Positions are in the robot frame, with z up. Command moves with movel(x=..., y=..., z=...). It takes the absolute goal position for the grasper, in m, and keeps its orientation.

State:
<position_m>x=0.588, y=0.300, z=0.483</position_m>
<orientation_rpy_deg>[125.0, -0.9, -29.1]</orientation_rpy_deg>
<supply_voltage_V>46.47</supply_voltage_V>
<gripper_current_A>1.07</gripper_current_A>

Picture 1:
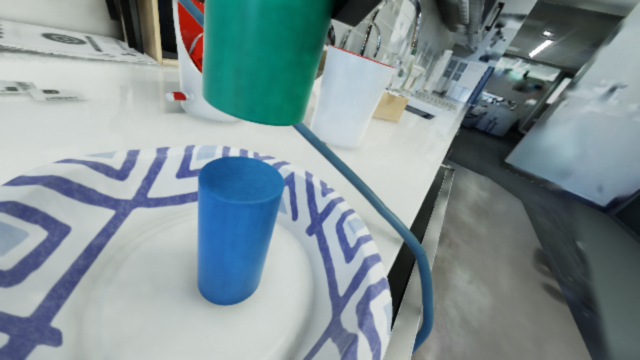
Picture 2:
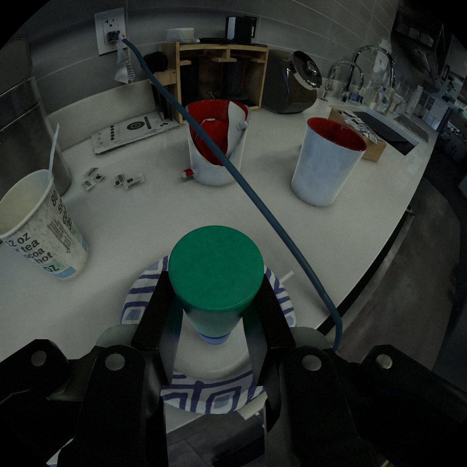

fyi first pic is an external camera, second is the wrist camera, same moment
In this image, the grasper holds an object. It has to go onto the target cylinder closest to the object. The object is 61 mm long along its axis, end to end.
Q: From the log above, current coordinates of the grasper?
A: x=0.588, y=0.300, z=0.483
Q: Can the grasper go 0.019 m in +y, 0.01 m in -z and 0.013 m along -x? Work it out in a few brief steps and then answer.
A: Now at x=0.588, y=0.300, z=0.483
Move by x=-0.013, y=0.019, z=-0.010
x: 0.588 - 0.013 = 0.575
y: 0.300 + 0.019 = 0.319
z: 0.483 - 0.010 = 0.473
Answer: movel(x=0.575, y=0.319, z=0.473)
